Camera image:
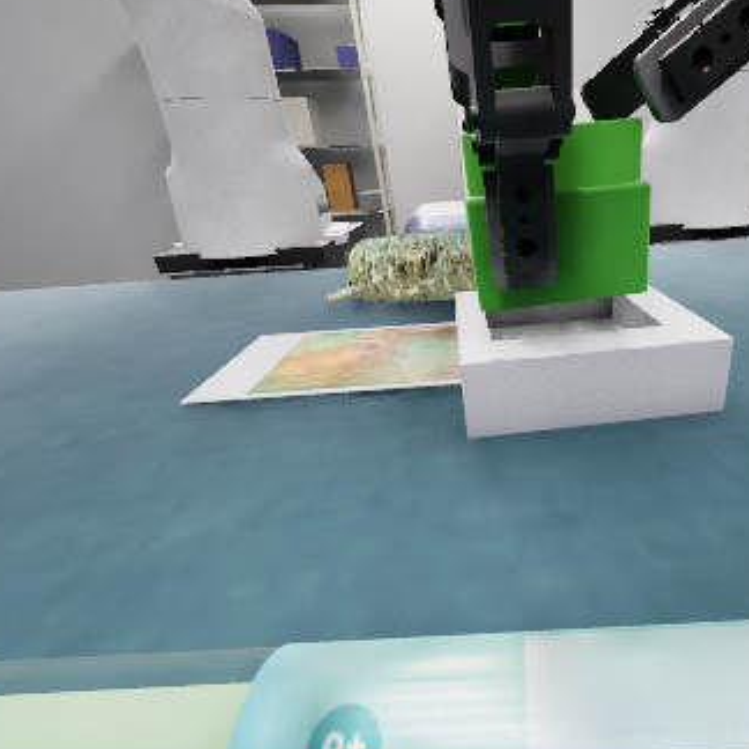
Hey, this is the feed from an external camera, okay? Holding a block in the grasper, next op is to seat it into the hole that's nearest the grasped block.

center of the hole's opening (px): (561, 309)
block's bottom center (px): (550, 281)
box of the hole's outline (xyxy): [480, 286, 664, 341]
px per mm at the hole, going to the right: 2.3
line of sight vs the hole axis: 74.1°
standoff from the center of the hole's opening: 12 mm
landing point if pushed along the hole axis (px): (551, 310)

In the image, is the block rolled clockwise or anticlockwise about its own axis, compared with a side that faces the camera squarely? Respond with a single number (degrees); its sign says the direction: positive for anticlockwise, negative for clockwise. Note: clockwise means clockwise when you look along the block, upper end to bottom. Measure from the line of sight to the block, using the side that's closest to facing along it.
+9.2

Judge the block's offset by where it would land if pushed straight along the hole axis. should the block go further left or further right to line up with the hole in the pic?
further right

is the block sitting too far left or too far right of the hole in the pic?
too far left

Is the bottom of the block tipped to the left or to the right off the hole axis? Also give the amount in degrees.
1.9° right

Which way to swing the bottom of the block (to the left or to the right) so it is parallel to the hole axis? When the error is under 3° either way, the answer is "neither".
neither

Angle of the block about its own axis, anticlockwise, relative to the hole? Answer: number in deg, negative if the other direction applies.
-0.6

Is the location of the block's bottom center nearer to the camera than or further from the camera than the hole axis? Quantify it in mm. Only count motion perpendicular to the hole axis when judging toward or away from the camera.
Hard to tell from this view: probably between 7 mm nearer and 9 mm further. I'd look again from closer, or from another side.
